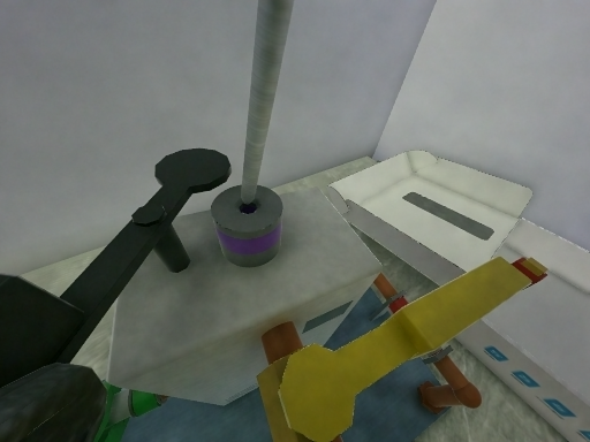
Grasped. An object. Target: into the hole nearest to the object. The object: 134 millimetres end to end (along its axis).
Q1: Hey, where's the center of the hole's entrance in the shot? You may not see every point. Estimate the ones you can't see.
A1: [247, 205]

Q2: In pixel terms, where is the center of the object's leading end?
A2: [246, 201]

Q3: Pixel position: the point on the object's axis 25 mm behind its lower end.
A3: [253, 157]

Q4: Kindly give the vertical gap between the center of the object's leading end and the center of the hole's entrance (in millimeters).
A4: 2

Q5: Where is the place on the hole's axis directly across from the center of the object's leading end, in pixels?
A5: [247, 200]

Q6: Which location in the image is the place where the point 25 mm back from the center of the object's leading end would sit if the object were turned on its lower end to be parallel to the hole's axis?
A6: [240, 138]

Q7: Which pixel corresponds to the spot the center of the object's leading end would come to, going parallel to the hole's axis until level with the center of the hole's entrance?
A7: [247, 206]

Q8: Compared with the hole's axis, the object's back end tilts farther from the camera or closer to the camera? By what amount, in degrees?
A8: 19° closer

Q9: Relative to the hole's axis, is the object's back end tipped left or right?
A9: right

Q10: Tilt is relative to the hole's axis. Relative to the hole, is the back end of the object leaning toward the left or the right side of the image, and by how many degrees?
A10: Toward the right side, 7 degrees
